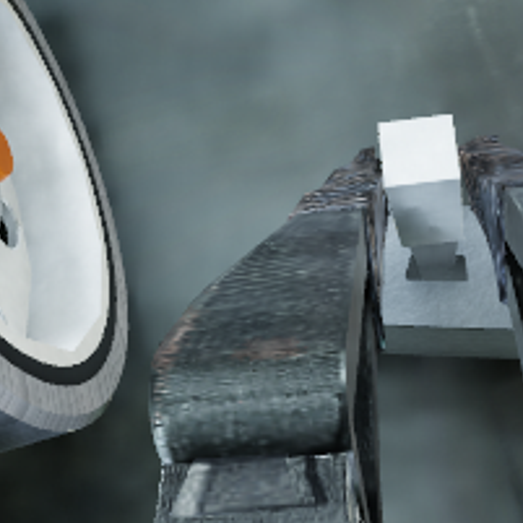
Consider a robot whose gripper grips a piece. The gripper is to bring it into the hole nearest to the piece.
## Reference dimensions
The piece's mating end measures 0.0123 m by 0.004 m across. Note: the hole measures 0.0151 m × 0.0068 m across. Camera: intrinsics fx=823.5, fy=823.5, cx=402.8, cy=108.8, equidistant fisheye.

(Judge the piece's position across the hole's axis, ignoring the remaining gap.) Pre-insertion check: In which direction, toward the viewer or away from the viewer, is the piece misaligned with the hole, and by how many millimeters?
Away from the viewer, 1.8 mm
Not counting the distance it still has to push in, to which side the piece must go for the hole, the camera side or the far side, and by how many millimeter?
To the camera side, 1.8 mm.
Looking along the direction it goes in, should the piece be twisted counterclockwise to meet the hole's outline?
No.
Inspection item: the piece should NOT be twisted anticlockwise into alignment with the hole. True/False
True
